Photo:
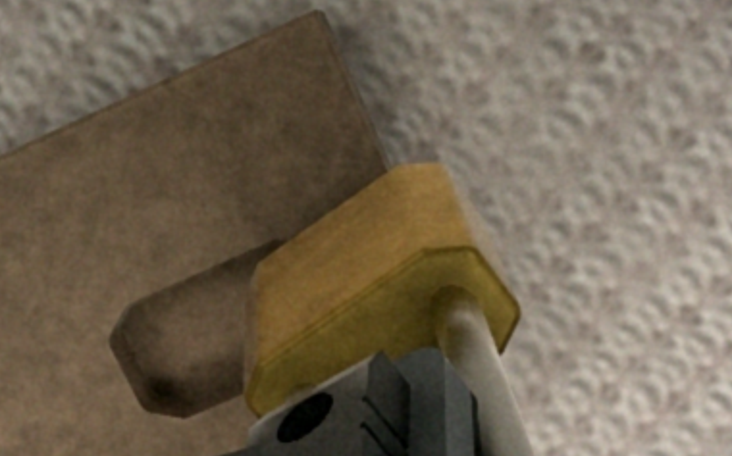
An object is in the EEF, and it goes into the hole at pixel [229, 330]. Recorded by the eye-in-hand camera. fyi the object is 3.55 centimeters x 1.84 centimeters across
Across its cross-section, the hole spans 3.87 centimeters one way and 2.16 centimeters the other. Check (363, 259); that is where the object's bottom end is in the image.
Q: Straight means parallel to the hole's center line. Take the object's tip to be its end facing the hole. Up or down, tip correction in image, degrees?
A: Down 13°
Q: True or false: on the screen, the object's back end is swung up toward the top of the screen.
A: False
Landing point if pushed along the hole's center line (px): (366, 237)
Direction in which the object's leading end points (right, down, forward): [-0.10, -0.49, 0.87]
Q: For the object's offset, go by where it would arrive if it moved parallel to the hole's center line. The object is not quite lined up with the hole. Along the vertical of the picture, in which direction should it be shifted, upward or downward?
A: Downward
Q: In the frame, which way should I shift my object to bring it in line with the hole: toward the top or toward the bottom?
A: bottom
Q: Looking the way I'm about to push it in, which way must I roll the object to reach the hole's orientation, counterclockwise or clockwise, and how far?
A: Clockwise, 12°.
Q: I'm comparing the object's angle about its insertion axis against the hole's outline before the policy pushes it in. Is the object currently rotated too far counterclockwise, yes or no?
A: Yes.
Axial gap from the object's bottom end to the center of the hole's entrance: 19.8 mm
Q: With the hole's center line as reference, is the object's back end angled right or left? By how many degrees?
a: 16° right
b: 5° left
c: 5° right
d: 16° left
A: c
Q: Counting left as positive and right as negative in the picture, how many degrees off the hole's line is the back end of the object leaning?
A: -5°
